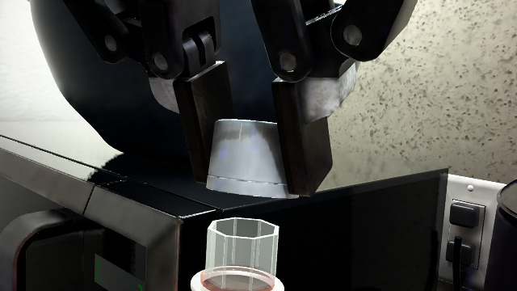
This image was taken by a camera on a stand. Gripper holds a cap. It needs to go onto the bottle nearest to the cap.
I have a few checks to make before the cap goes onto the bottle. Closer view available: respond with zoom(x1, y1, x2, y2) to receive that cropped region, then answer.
zoom(170, 80, 370, 280)
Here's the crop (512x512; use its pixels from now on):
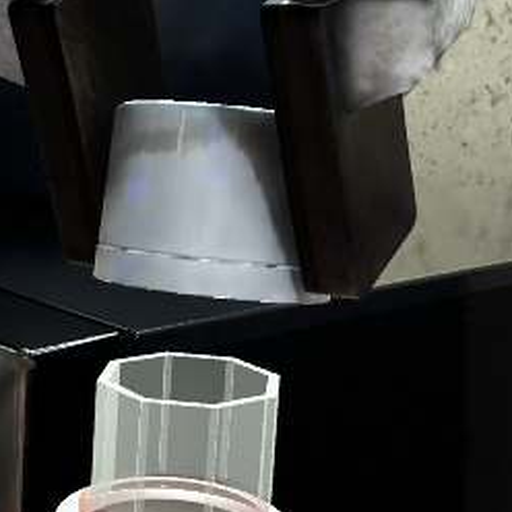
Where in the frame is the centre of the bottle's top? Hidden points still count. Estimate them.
[190, 378]
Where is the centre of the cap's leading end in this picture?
[210, 289]
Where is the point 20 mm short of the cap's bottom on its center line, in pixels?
[226, 136]
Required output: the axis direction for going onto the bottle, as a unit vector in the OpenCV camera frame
[-0.06, 0.99, 0.13]
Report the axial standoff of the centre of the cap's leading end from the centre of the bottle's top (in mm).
13 mm
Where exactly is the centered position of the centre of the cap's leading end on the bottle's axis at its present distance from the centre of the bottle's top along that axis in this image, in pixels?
[196, 284]
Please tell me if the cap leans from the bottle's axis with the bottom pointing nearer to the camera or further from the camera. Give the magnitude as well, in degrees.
Nearer, 9°
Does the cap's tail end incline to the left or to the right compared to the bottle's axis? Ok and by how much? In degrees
Right, 2°
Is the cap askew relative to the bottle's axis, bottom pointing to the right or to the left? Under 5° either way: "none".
none
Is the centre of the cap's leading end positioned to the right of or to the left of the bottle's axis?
Right
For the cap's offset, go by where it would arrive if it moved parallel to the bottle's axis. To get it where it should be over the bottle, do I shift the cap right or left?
left
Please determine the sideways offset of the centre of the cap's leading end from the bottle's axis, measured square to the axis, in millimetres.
3 mm
